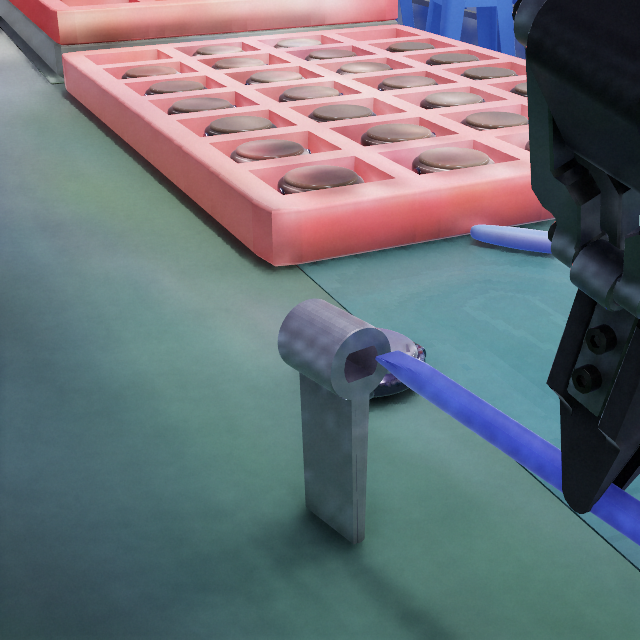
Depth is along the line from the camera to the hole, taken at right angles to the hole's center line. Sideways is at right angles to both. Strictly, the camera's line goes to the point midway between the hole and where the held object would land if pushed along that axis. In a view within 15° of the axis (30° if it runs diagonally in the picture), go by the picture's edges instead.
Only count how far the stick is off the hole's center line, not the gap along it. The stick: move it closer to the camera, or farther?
Closer

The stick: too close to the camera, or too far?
Too far

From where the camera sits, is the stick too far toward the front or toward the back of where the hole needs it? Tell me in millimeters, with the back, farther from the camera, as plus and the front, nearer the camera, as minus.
+4.5 mm

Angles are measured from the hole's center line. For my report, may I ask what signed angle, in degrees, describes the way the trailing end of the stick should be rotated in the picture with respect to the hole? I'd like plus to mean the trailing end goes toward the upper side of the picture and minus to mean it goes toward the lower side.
+4°

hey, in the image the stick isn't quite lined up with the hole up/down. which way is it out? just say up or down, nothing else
up

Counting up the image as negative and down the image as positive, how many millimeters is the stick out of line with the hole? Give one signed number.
-5.9 mm
